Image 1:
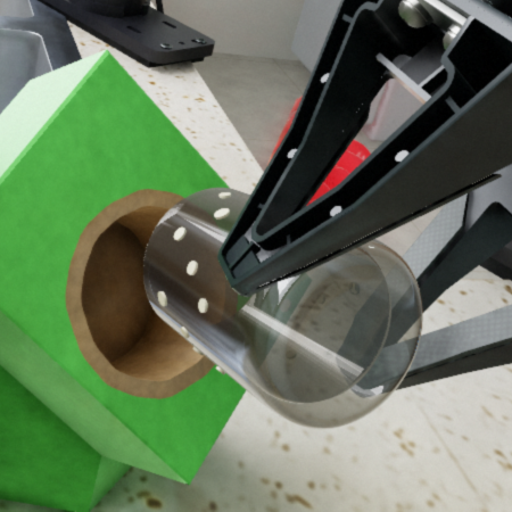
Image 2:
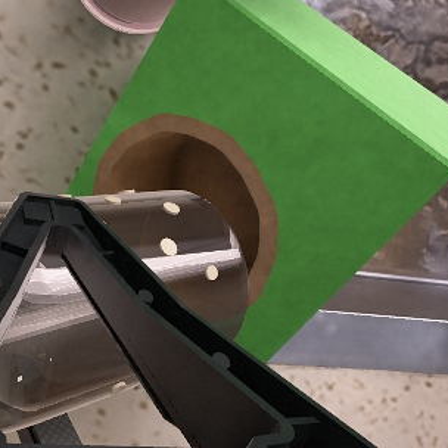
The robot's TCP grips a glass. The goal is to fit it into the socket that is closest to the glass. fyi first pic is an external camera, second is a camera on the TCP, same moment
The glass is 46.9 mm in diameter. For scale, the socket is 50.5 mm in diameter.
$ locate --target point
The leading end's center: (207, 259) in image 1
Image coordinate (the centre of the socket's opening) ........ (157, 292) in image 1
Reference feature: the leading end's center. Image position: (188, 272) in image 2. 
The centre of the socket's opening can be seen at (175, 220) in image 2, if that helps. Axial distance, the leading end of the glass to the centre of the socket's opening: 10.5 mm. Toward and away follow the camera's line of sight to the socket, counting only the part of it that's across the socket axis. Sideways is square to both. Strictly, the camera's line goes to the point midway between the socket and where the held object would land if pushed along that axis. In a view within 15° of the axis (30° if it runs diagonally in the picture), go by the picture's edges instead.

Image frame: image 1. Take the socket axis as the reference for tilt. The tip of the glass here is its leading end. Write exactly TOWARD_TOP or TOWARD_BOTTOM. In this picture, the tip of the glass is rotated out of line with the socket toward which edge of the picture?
TOWARD_TOP
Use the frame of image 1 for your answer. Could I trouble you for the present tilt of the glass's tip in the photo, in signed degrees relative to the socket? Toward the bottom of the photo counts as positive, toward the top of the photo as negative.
-17°
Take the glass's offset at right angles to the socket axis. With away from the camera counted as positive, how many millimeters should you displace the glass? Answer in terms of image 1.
-10 mm
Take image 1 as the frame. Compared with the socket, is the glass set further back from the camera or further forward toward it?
Further back
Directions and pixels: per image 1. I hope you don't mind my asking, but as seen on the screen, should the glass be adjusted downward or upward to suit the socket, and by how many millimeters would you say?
Downward, 10 mm
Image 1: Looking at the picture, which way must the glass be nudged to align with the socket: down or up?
Down
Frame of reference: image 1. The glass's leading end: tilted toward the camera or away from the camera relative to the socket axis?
away
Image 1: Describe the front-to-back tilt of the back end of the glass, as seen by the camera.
Leaning toward the camera
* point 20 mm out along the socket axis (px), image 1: (199, 294)
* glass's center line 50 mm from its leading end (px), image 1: (315, 320)
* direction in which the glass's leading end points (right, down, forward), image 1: [-0.41, -0.21, 0.89]
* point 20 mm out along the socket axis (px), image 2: (134, 239)
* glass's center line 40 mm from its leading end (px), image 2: (55, 300)
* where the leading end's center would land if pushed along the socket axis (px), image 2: (208, 260)
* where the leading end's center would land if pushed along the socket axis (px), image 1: (185, 259)
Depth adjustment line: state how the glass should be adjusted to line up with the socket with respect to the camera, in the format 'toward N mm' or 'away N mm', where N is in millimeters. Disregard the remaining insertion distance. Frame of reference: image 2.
away 3 mm
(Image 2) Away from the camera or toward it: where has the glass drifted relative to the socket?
Toward it
